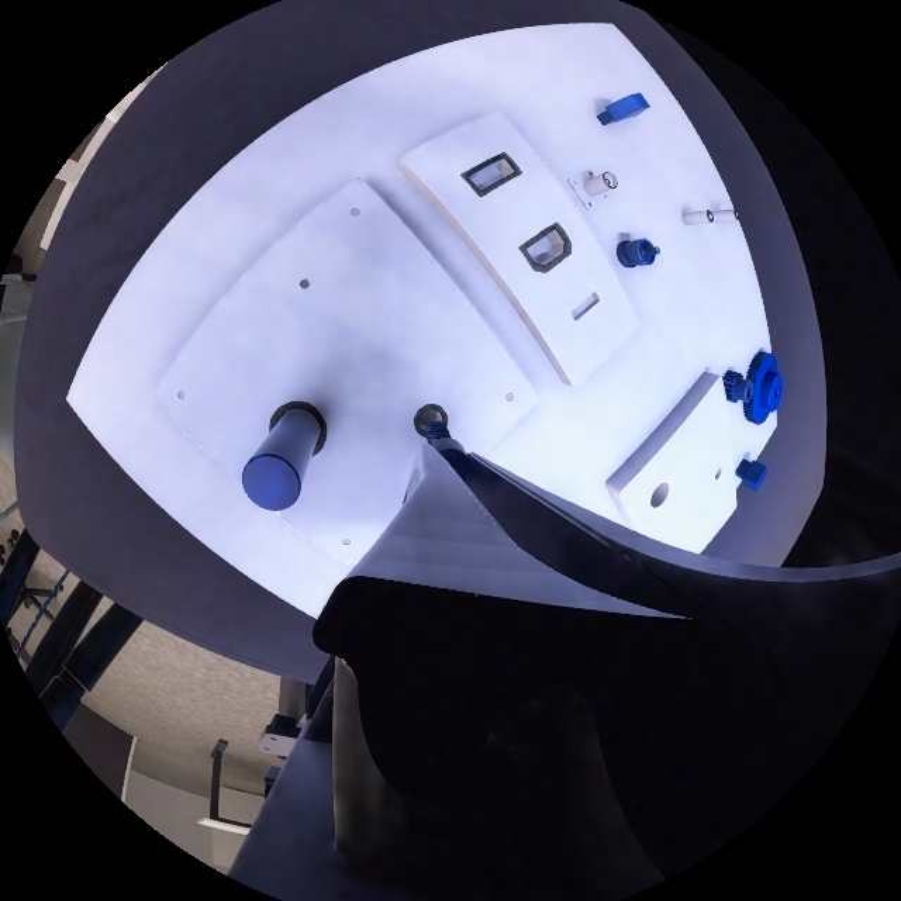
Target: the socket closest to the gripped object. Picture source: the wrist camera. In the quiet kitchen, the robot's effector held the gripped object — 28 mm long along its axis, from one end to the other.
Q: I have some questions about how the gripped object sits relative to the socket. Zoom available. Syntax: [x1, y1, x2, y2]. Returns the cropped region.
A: [380, 350, 530, 500]
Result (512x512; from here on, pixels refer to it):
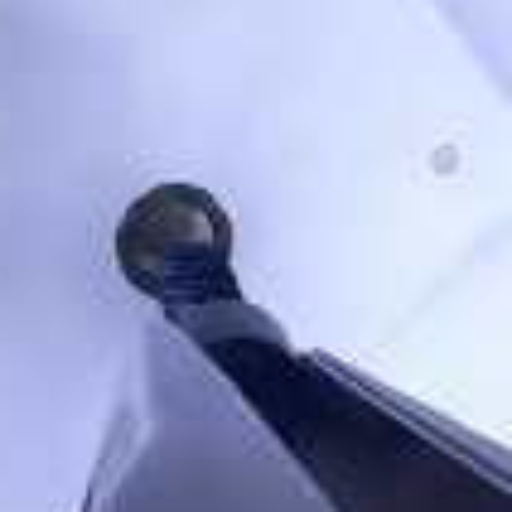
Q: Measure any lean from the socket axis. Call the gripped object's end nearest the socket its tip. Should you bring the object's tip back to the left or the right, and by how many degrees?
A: The left, 5°
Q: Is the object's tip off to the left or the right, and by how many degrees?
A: The right, 5°
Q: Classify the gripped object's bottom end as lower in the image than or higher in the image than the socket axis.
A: Lower
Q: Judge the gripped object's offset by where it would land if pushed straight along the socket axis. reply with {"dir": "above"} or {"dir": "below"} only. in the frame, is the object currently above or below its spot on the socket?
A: {"dir": "below"}
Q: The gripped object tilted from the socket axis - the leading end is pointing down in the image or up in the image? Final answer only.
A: Up
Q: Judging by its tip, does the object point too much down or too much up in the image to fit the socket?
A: up
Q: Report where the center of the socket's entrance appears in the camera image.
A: x=174, y=243
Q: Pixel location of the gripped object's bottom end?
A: x=193, y=276
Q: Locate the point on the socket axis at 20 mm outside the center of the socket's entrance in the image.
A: x=218, y=303
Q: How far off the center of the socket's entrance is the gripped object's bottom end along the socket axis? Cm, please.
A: 0.62 cm
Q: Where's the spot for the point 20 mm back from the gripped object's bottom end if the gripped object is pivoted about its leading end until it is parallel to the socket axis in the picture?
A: x=243, y=345
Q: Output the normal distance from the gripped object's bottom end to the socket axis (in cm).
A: 0.20 cm
